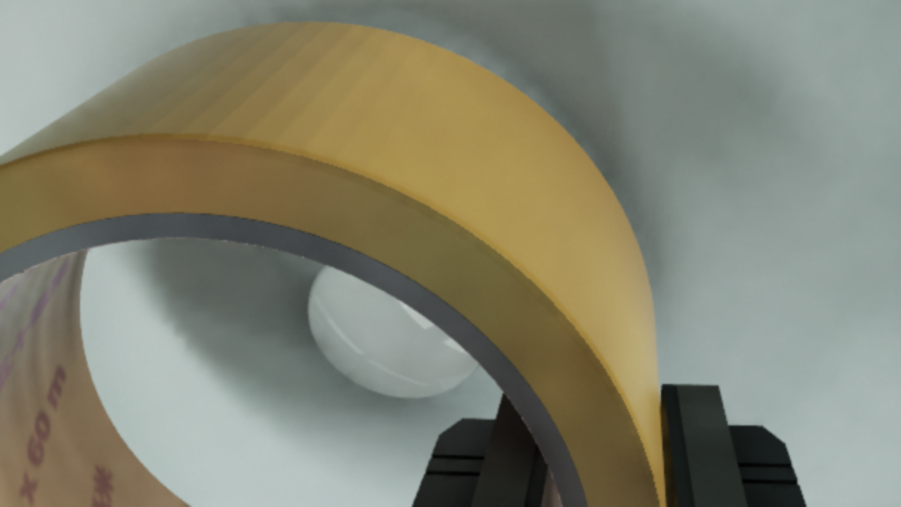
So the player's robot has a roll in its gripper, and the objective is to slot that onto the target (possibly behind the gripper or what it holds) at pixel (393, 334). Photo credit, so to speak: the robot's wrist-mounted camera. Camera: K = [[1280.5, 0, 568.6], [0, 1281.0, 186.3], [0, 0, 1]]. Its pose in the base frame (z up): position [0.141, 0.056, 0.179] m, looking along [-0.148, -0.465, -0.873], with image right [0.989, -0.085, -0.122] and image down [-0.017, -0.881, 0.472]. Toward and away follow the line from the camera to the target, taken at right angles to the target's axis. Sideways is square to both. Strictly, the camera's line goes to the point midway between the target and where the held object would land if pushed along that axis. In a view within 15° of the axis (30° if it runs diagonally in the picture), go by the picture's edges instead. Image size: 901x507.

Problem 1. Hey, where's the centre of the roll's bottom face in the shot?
[332, 339]

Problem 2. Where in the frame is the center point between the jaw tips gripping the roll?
[610, 482]

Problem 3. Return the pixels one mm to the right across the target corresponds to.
6.4

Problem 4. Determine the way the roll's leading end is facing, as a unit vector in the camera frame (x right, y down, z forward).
[0.04, -0.32, 0.95]

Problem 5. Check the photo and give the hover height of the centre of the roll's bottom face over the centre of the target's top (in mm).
10.7 mm

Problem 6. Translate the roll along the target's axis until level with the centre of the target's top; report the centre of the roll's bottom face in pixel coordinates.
[351, 299]

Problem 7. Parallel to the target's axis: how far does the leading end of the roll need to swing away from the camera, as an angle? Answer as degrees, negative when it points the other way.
-11

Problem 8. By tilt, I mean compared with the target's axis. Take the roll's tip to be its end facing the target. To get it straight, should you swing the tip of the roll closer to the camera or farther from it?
closer

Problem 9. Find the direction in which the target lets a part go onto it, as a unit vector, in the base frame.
[0.00, 0.00, -1.00]

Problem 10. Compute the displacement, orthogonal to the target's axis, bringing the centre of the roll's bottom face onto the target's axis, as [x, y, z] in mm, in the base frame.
[5.6, -6.5, 0.0]

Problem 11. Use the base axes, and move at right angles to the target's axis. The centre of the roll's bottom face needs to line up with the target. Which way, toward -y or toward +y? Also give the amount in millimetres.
-y, 6.5 mm

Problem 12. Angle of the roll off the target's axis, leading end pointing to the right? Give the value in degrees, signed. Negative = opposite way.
0

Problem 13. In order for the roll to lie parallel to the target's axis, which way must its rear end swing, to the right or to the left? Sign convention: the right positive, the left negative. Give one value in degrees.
0

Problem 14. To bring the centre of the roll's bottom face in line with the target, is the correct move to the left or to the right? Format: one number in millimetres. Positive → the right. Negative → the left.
8.1

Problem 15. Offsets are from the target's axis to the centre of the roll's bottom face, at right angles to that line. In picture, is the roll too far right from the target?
No

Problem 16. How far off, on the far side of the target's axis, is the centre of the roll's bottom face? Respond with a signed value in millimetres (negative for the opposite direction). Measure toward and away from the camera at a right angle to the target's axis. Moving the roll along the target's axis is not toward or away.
-2.9

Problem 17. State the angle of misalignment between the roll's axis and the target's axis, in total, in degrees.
11°
